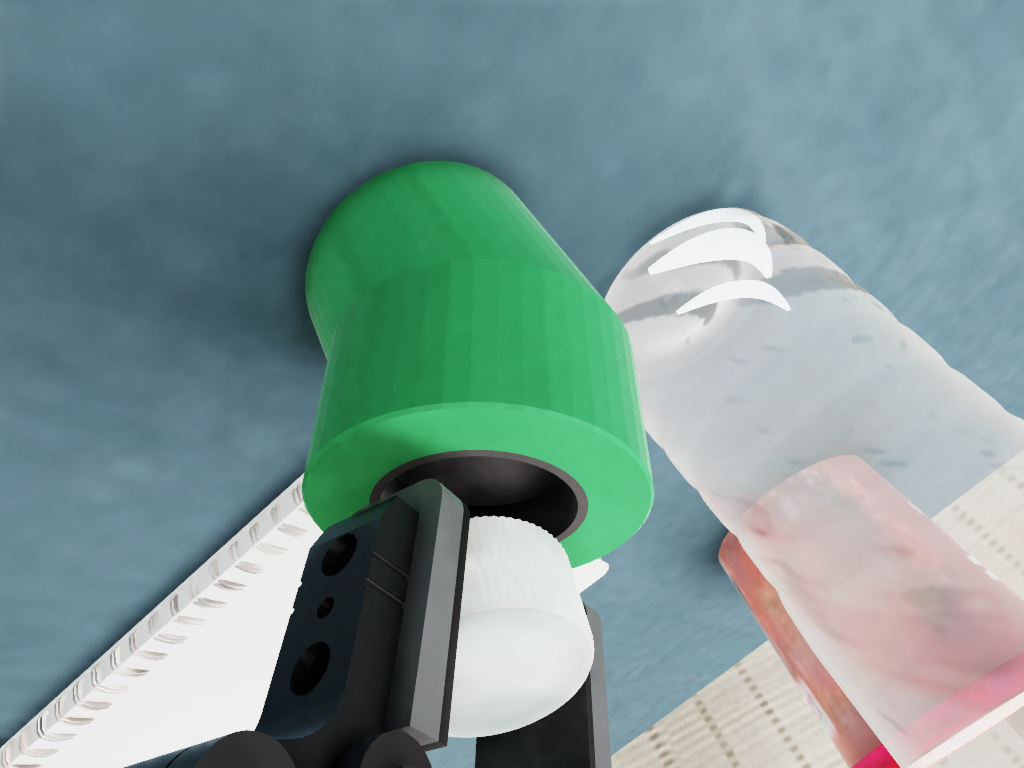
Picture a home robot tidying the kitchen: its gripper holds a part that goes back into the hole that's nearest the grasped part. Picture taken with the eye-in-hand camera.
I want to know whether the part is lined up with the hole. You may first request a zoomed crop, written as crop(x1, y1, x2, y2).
crop(330, 310, 690, 670)
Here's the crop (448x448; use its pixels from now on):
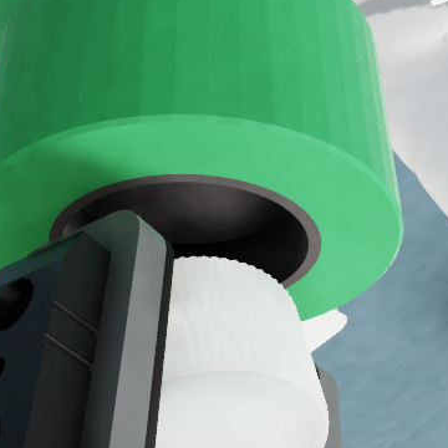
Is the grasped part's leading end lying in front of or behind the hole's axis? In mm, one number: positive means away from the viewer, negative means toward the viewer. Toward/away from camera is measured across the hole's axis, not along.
3
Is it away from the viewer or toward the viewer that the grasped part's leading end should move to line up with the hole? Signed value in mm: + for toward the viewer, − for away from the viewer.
3
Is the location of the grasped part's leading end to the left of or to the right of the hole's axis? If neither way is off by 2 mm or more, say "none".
none
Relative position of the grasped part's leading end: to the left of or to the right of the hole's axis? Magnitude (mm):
0 mm
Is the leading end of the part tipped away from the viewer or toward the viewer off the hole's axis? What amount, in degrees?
Away, 17°
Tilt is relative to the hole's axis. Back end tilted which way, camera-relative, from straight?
Toward the camera.
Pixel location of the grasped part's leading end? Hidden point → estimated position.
(180, 343)
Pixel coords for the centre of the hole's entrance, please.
(185, 249)
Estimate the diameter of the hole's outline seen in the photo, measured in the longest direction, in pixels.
247 px
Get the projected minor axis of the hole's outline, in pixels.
122 px
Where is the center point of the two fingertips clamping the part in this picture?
(181, 356)
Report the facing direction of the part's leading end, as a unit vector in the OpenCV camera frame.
[-0.19, -0.55, 0.81]
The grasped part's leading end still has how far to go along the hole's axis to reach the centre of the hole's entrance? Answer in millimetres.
12 mm
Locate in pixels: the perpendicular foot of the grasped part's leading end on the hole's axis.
(183, 332)
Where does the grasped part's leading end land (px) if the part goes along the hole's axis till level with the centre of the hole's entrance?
(182, 261)
